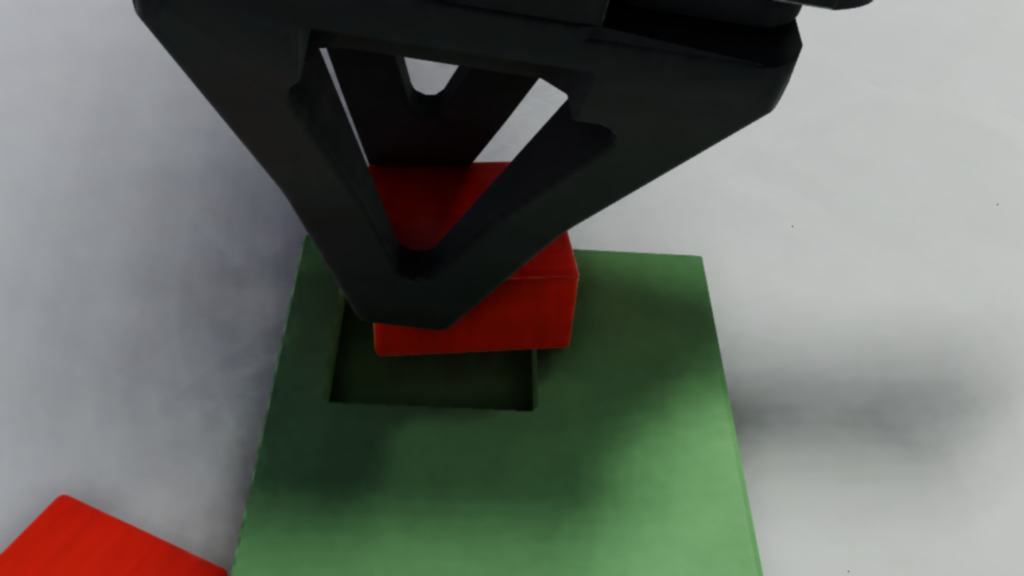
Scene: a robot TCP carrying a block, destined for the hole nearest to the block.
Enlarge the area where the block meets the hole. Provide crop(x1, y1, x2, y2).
crop(240, 100, 650, 510)
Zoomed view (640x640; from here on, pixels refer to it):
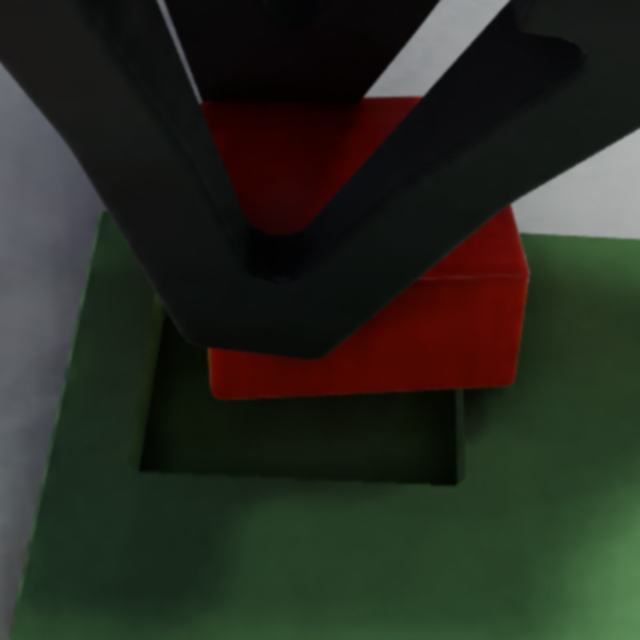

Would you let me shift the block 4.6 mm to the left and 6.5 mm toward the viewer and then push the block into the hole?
No. Twist the block 8 degrees clockwise, as seen from its upper end. Then make that move, and slide it straight in.

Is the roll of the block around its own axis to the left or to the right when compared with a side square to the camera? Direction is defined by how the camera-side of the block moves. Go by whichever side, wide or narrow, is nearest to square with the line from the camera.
Right
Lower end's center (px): (350, 295)
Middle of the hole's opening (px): (304, 361)
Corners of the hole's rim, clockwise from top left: (162, 251), (460, 266), (465, 486), (125, 470)
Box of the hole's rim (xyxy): [125, 251, 465, 486]
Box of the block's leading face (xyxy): [198, 200, 517, 404]
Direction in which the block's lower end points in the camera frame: [-0.06, 0.75, 0.66]
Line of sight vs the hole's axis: 46 degrees
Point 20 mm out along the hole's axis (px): (309, 216)
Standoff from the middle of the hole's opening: 4.1 mm
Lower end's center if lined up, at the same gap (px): (305, 333)
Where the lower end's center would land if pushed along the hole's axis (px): (348, 322)
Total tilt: 0 degrees
